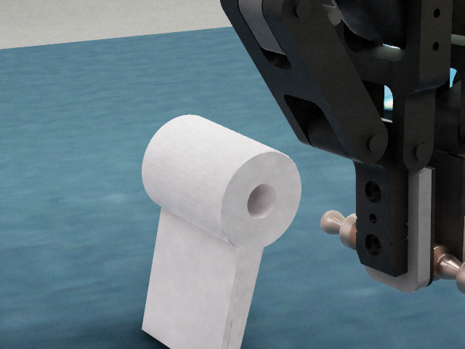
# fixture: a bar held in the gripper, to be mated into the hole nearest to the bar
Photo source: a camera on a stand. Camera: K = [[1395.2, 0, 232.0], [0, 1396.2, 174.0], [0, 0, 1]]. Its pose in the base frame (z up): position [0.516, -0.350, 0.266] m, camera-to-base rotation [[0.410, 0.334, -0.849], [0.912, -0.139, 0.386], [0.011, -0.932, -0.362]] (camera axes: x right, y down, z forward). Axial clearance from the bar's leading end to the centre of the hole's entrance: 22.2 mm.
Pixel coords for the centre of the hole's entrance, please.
(261, 201)
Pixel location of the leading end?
(326, 220)
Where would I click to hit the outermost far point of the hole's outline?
(273, 207)
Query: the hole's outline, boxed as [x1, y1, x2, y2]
[247, 183, 276, 218]
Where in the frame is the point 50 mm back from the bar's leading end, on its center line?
(443, 265)
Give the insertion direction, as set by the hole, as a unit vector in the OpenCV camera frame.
[-0.61, -0.29, 0.74]
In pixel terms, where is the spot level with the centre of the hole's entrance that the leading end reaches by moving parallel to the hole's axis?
(281, 198)
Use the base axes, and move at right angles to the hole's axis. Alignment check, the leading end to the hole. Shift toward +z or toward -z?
+z
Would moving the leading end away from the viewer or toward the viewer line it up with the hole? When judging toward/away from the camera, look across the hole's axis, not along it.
toward
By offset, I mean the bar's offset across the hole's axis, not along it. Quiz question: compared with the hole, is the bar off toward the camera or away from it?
Away from it
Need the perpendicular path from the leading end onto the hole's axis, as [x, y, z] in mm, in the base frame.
[1.9, -8.2, 1.1]
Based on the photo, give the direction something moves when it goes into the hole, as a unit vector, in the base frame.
[-0.97, -0.23, 0.00]
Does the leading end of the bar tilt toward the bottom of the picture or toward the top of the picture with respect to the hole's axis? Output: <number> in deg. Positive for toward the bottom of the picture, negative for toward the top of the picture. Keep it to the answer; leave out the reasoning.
3
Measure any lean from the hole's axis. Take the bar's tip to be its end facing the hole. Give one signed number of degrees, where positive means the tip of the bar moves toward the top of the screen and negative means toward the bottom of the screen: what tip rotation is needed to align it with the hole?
3
